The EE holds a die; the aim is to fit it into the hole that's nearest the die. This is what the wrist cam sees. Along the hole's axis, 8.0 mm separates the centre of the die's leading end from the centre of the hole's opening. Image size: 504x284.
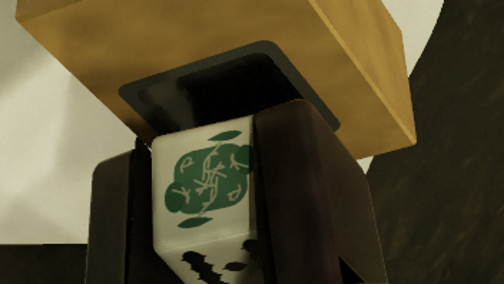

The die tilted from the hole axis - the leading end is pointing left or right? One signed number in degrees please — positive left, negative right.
3

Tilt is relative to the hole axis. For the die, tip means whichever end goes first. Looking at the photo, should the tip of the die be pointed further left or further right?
It should be pointed further right.

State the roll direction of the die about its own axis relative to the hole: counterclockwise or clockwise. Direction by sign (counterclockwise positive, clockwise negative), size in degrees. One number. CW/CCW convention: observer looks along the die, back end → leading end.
-9

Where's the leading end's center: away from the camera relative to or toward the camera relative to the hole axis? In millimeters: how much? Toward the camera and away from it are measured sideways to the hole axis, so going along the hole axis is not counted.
2.1 mm toward

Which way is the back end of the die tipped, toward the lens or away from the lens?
Away from the lens

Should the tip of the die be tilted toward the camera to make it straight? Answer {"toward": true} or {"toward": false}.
{"toward": false}

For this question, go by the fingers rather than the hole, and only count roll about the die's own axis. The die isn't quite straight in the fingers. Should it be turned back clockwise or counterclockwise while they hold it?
It should be turned back counterclockwise, 9 degrees.

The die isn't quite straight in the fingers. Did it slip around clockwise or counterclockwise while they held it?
It slipped around clockwise, 9 degrees.
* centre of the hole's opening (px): x=231, y=109
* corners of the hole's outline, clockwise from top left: x=132, y=91, x=264, y=49, x=326, y=125, x=202, y=161
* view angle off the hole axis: 55°
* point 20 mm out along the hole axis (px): x=232, y=242
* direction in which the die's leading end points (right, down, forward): [-0.04, -0.79, 0.61]
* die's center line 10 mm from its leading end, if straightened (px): x=228, y=219
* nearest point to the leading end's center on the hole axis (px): x=231, y=159
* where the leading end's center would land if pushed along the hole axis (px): x=227, y=100
